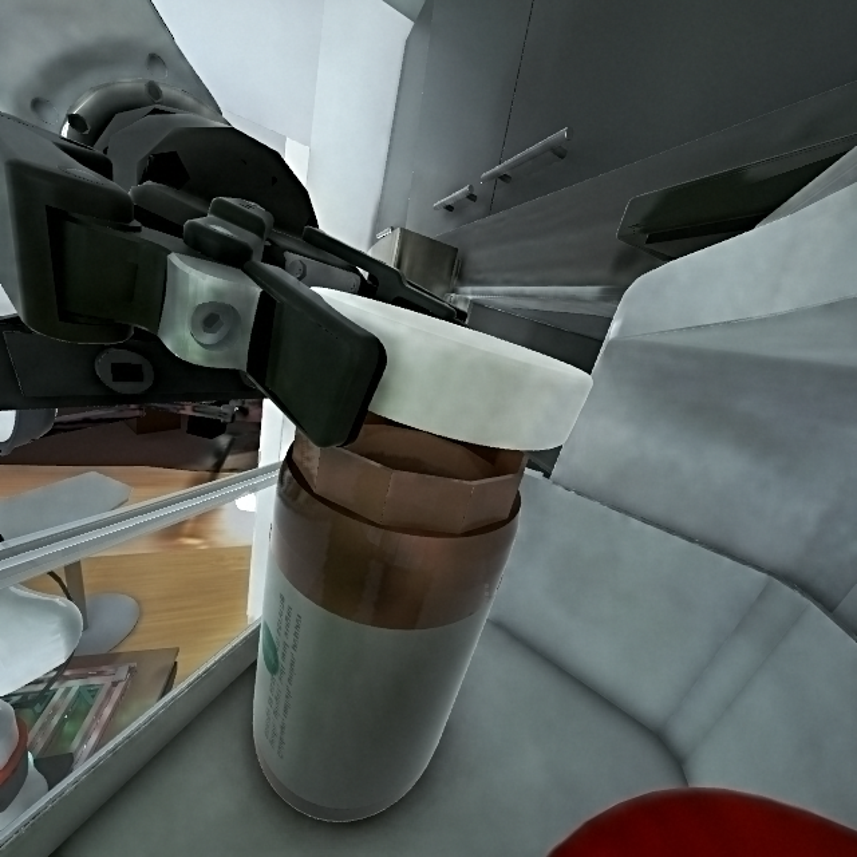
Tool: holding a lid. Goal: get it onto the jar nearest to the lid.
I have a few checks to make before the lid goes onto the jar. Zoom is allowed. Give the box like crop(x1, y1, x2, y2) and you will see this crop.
crop(210, 200, 620, 610)
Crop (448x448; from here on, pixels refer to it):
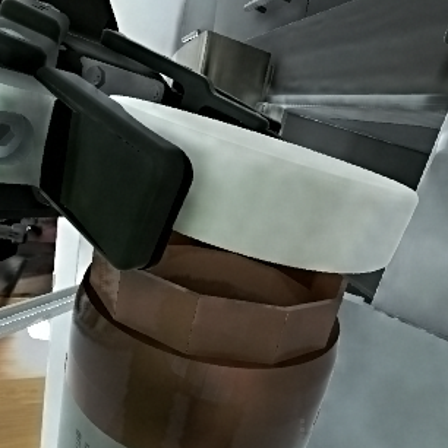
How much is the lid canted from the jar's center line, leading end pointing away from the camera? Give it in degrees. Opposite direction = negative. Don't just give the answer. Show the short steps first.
If it were straight, the lid would be seen about 80° from end-on
It's seen about 77° from end-on
Its rear end leans 80 - 77 = 3° nearer to the camera, so its leading end points further from the camera
=> +3
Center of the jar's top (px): [227, 246]
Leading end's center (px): [246, 202]
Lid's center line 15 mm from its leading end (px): [264, 144]
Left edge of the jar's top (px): [107, 217]
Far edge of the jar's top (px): [235, 219]
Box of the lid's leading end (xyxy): [92, 157, 389, 274]
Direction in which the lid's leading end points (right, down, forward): [-0.29, 0.89, 0.35]
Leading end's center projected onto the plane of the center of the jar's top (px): [234, 249]
